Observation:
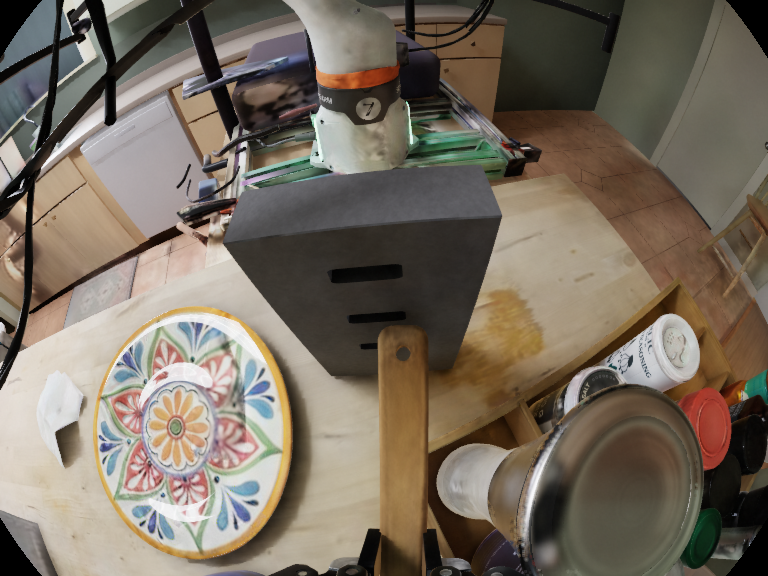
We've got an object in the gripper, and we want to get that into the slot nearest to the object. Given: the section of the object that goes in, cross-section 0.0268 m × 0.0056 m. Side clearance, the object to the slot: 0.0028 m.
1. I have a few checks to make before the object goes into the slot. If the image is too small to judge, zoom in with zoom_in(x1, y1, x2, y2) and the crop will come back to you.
zoom_in(300, 250, 530, 480)
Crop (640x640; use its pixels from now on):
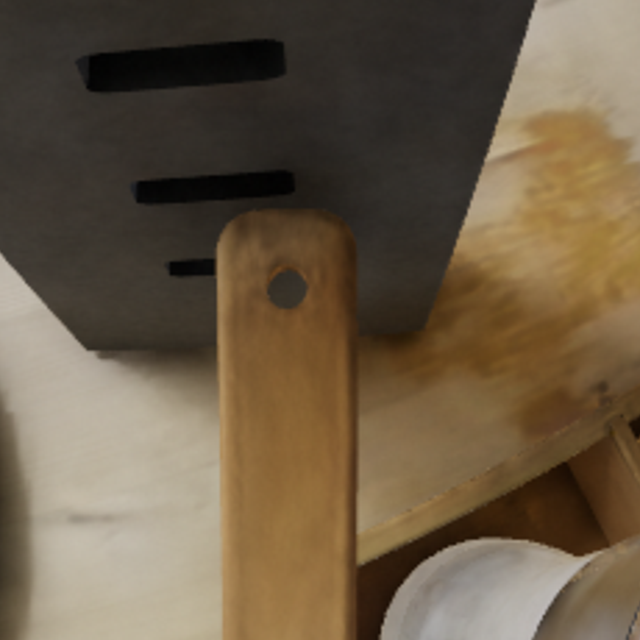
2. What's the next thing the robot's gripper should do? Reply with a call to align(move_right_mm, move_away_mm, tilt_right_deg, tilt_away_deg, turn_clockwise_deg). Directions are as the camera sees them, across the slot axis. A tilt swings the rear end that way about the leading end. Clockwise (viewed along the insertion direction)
align(-14.2, 0.6, 3, -8, 1)
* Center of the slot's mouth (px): (212, 188)
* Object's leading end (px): (286, 213)
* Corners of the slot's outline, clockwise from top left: (127, 181), (293, 169), (295, 194), (138, 205)
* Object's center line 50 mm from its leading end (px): (286, 473)
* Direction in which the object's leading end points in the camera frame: [0.01, -0.91, 0.41]
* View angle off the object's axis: 73°
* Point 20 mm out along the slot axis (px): (215, 282)
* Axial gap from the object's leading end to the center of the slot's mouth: 6.4 mm
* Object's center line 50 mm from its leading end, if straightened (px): (302, 470)
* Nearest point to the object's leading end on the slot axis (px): (213, 217)
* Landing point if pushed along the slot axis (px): (284, 183)
